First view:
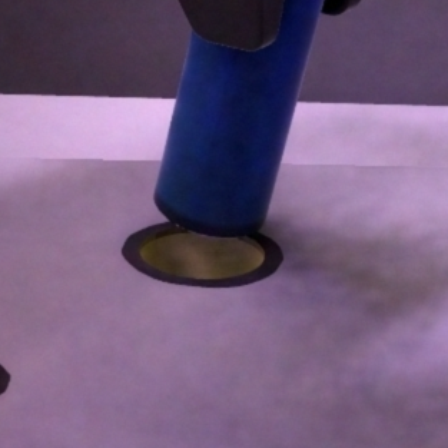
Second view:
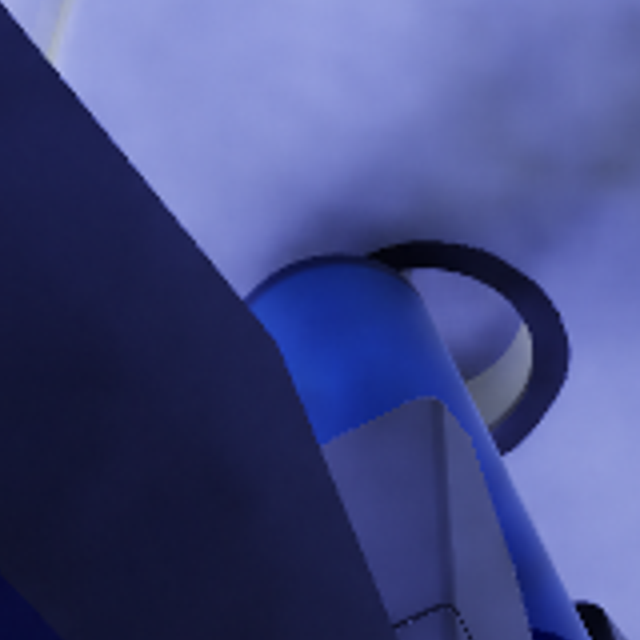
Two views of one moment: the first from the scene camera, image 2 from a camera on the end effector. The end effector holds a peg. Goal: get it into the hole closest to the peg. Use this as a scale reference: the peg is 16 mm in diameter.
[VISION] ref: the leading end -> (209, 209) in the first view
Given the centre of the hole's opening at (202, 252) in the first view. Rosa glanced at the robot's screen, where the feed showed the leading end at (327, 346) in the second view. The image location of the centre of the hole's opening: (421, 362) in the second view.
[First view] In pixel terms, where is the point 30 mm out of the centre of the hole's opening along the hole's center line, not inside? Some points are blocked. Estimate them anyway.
(213, 45)

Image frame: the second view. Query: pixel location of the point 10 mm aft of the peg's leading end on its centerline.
(354, 412)

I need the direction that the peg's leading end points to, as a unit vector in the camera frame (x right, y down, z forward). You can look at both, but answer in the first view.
[-0.25, 0.84, 0.48]

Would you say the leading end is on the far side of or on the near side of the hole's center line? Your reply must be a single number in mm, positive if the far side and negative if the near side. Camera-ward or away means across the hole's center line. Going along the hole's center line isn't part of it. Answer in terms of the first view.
8.1

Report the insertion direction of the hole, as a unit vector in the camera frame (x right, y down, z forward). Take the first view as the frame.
[-0.08, 0.92, 0.39]

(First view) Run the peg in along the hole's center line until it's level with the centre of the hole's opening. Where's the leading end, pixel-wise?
(208, 228)

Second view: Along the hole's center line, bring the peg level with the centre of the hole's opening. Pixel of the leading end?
(326, 324)

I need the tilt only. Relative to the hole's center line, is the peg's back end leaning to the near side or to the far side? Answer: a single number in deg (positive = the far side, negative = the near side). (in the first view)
-7.2

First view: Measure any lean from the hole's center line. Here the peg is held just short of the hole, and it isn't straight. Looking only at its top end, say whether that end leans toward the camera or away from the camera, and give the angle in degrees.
Toward the camera, 7.2°

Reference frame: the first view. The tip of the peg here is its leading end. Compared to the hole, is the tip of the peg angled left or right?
Left.

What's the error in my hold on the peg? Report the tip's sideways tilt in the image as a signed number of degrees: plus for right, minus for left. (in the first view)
-9.3°

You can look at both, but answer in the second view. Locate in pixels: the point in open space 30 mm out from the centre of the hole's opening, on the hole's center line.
(442, 619)

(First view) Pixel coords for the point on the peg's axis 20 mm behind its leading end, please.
(240, 85)
